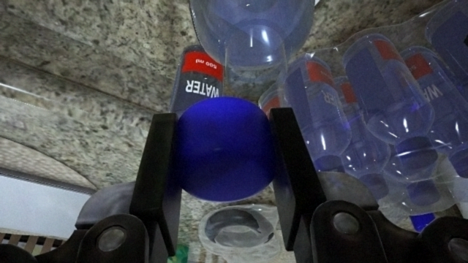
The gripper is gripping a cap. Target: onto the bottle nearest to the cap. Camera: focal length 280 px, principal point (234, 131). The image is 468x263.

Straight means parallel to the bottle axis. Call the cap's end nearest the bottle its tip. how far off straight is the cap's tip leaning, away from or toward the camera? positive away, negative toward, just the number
+2°
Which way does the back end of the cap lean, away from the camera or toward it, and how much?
Toward the camera, 2 degrees.
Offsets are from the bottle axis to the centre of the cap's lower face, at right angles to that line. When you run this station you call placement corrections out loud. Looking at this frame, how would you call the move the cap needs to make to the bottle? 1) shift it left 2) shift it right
2
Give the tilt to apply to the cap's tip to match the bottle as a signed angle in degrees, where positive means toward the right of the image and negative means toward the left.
+4°
